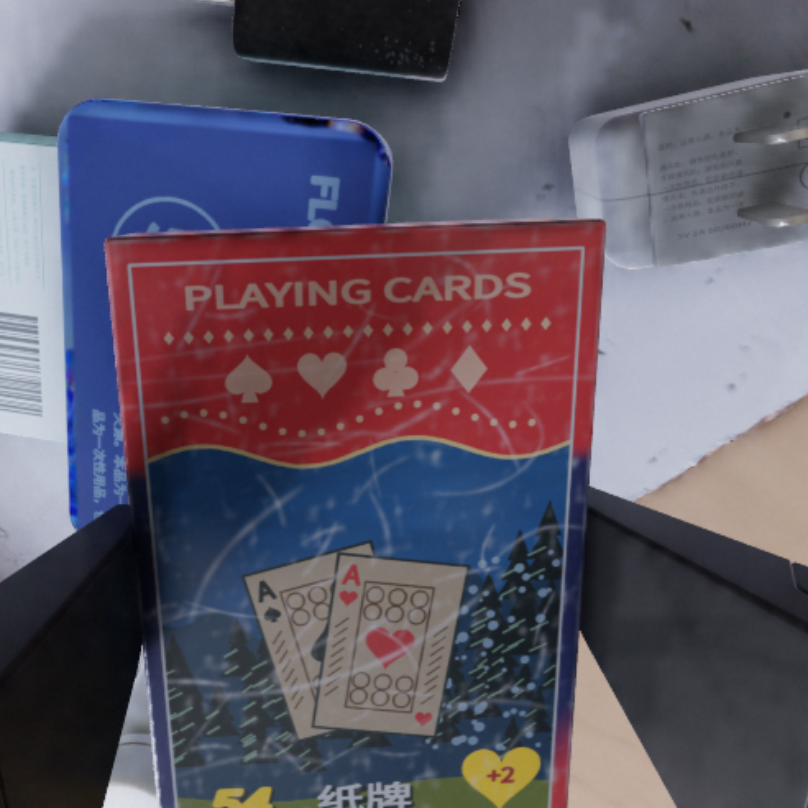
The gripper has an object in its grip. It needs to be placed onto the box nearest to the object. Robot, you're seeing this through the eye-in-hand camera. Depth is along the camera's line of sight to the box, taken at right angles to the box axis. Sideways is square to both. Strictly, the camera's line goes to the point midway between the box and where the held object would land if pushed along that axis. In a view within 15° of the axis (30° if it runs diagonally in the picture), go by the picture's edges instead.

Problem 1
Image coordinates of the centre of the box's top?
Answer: [208, 367]
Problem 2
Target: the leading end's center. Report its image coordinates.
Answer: [345, 518]
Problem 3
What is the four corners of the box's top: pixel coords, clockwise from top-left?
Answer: [51, 94], [397, 123], [339, 596], [66, 548]
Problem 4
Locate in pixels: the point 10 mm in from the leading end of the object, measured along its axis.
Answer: [353, 547]
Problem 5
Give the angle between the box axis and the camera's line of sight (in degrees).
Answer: 24
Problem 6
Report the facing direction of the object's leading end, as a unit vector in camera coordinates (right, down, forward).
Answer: [-0.04, -0.25, 0.97]
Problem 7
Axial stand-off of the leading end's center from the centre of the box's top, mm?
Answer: 27 mm
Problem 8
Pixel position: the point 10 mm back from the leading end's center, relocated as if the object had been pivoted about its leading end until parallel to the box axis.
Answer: [338, 553]
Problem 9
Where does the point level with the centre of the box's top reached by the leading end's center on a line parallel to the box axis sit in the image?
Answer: [361, 448]
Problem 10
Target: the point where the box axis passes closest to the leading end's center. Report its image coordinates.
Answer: [159, 419]
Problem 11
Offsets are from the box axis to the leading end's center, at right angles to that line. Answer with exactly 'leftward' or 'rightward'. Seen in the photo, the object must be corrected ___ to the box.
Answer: leftward
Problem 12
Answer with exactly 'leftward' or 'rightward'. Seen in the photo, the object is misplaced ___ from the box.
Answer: rightward
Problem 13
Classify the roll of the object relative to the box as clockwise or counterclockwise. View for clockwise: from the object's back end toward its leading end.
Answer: Counterclockwise
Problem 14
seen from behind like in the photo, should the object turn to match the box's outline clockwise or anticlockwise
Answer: clockwise
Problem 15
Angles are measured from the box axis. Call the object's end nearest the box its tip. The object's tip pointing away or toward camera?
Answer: away
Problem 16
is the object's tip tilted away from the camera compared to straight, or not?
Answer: yes
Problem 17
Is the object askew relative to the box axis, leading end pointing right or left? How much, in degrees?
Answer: 9 deg left
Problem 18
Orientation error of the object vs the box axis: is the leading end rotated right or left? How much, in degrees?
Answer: 9 deg left
